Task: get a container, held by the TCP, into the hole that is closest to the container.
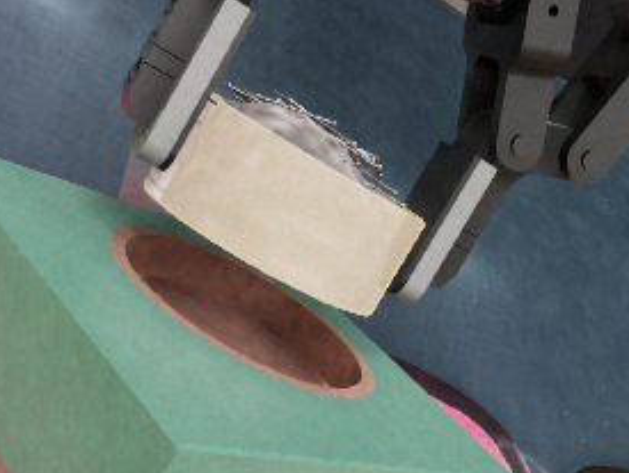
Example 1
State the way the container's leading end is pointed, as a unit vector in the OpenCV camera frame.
[-0.52, 0.85, 0.09]
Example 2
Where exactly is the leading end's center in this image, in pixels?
(260, 250)
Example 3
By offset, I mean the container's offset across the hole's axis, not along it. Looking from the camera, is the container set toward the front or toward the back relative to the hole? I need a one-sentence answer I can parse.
It is set toward the back.
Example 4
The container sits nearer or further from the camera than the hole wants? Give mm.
Further, 4 mm.
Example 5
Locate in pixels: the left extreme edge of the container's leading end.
(144, 183)
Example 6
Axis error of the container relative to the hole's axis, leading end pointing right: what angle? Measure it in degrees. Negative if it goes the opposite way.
1
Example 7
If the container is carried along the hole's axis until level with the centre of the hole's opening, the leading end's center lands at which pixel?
(233, 293)
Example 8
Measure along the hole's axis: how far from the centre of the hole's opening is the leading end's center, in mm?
12 mm
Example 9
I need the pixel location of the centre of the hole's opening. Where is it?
(248, 309)
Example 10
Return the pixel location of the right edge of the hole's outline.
(361, 376)
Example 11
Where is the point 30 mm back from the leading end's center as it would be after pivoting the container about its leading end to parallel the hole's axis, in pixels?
(329, 138)
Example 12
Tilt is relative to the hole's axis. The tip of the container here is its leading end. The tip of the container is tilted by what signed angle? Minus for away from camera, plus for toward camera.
+6°
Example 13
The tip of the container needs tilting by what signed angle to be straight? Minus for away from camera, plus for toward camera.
-6°
